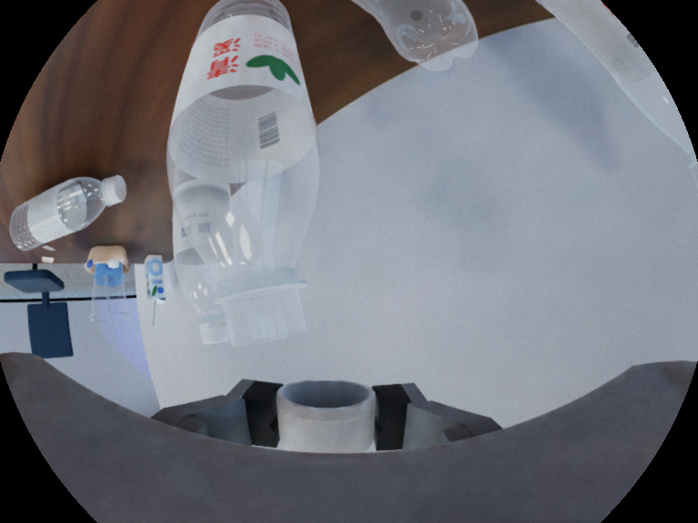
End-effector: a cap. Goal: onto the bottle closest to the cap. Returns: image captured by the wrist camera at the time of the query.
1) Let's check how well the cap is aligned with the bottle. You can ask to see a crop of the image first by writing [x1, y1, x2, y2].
[170, 190, 480, 500]
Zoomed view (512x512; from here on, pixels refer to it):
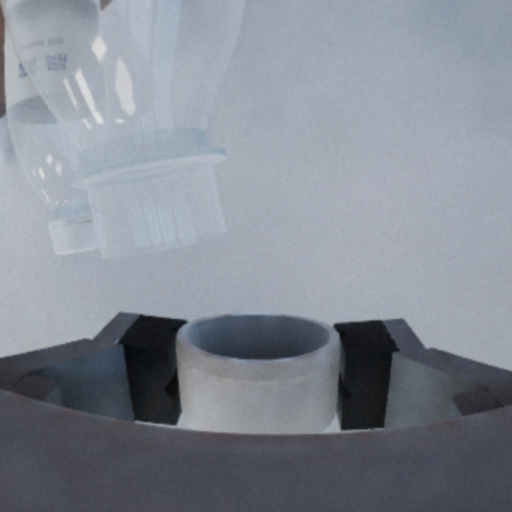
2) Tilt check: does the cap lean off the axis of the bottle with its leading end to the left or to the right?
right
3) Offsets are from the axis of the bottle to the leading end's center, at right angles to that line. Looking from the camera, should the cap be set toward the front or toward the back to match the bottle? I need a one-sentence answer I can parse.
It should be set toward the back.
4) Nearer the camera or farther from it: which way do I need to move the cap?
Farther from it.
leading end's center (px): (258, 333)
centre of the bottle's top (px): (149, 175)
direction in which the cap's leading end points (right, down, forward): [0.01, -0.98, 0.20]
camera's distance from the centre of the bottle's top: 8.6 cm
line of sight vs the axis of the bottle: 84 deg
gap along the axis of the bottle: 34.8 mm
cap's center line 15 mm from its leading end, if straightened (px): (277, 398)
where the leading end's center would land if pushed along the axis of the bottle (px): (214, 158)
